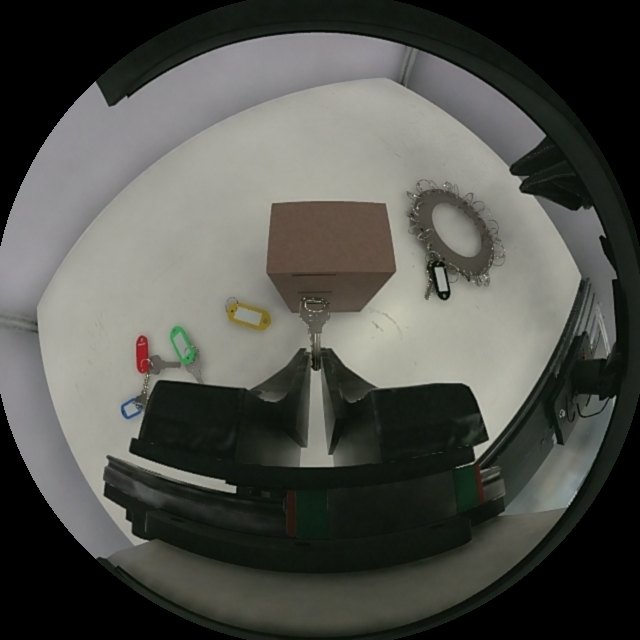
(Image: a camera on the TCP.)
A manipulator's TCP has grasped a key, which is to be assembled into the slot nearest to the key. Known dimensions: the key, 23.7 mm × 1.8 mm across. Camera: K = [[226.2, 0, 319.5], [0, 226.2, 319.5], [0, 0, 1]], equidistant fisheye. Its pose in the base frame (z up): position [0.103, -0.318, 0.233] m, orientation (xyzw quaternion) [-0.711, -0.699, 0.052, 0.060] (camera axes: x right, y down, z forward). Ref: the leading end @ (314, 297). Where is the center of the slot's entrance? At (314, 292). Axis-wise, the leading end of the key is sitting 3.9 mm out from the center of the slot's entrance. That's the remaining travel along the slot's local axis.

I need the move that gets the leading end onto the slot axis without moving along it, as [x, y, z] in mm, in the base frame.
[0.0, 0.0, -0.2]
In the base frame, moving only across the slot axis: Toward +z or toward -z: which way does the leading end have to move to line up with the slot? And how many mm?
Can't tell exactly from this view: probably between 8.0 mm -z and 3.0 mm +z. A closer look or another angle would help.
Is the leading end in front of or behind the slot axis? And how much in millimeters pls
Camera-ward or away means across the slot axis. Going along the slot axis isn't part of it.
Hard to tell from this view: probably between 2.0 mm in front and 9.0 mm behind. I'd look again from closer, or from another side.
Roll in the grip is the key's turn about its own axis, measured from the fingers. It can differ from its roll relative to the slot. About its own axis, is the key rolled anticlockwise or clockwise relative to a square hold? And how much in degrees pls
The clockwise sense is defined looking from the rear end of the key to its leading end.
Clockwise, 27.1 degrees
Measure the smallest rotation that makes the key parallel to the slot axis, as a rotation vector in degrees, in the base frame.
[0, -1, 0]
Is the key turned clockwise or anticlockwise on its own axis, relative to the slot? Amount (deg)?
Clockwise, 26.8 degrees
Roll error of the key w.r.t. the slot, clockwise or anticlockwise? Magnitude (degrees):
Clockwise, 26.8 degrees
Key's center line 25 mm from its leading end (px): (315, 332)
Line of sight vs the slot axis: 73.8 degrees
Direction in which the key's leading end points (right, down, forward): [-0.01, -0.99, 0.15]
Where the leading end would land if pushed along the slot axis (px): (314, 292)
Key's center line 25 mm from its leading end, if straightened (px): (315, 332)
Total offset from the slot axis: 0.2 mm
